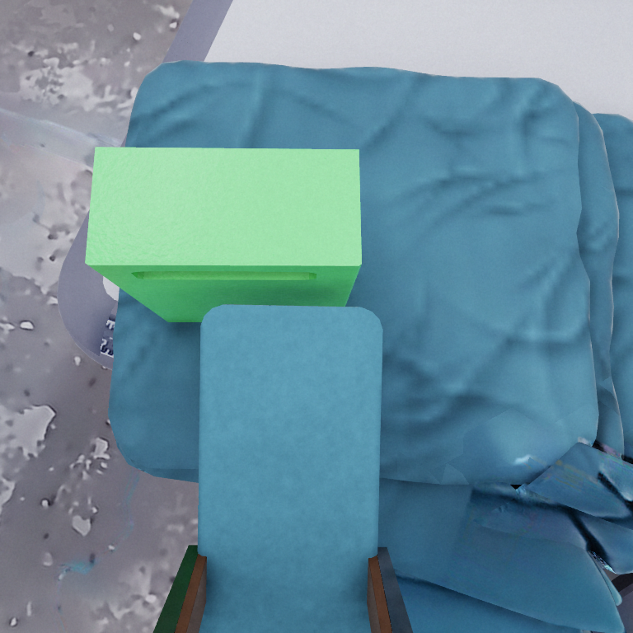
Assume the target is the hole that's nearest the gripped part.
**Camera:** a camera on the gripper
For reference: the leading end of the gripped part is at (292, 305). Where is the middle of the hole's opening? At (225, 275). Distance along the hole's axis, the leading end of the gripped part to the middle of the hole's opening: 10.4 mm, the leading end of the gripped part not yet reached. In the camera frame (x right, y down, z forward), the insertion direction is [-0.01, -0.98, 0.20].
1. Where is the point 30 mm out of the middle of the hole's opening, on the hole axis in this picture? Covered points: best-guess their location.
(222, 367)

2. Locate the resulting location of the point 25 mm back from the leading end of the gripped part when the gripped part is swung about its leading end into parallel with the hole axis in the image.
(292, 383)

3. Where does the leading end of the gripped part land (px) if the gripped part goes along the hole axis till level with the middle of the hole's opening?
(292, 274)

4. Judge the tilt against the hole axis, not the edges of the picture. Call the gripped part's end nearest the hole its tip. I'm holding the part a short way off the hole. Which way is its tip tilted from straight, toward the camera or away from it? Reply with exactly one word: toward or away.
toward

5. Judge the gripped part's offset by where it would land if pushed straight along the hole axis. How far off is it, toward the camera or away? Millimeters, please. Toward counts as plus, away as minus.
+4 mm
